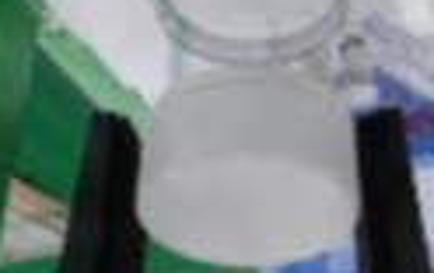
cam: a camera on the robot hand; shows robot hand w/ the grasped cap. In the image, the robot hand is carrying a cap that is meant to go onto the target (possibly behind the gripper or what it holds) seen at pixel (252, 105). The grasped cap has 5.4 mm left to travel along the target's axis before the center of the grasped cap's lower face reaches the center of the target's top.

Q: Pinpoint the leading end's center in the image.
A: (249, 130)

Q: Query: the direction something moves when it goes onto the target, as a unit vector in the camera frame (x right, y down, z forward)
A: [-0.01, -0.82, 0.57]

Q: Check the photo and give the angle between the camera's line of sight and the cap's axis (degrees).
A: 55°

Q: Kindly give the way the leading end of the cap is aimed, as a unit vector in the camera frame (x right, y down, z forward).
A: [0.00, -0.74, 0.68]

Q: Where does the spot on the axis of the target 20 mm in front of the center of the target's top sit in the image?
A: (253, 204)

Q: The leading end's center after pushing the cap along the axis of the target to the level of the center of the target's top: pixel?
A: (249, 105)

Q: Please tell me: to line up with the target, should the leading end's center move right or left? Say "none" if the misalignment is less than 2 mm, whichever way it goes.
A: none

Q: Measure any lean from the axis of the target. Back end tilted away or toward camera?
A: toward

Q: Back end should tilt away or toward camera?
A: away
